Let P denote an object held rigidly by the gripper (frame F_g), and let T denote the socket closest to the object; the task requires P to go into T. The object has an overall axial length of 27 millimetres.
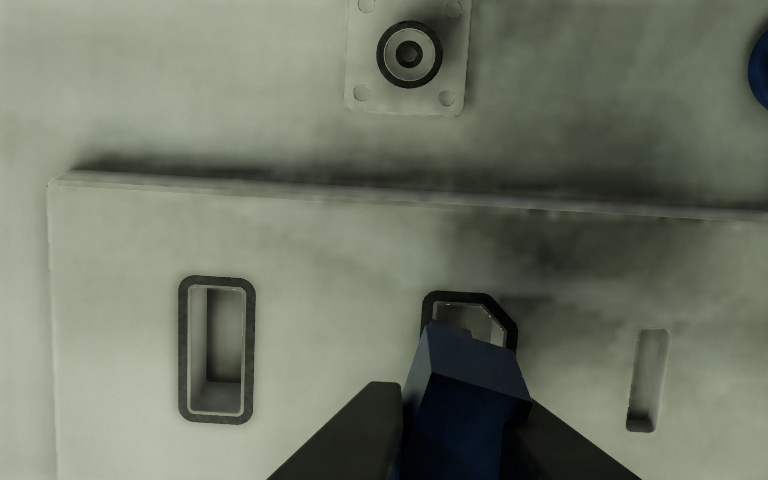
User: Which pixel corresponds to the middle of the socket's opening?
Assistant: (465, 366)
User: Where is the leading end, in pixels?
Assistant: (439, 378)
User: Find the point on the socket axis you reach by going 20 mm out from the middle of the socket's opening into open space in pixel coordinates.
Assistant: (479, 428)
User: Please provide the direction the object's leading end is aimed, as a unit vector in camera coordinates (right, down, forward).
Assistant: [0.00, -0.23, 0.97]
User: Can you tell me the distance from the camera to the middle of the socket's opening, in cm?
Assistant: 12.6 cm
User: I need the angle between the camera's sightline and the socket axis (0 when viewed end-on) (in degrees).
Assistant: 23
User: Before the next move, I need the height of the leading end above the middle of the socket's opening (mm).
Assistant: 2
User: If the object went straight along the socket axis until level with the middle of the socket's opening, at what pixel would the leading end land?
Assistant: (438, 371)
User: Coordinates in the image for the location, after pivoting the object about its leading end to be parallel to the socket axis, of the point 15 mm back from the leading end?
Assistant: (446, 425)
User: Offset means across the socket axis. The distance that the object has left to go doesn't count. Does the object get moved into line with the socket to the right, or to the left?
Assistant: right
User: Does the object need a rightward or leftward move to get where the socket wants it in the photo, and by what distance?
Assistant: Rightward, 4 mm
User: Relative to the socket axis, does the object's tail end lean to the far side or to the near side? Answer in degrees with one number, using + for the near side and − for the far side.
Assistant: 1
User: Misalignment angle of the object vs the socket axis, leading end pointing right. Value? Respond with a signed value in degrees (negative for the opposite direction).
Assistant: 0
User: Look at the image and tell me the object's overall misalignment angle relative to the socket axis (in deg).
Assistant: 1
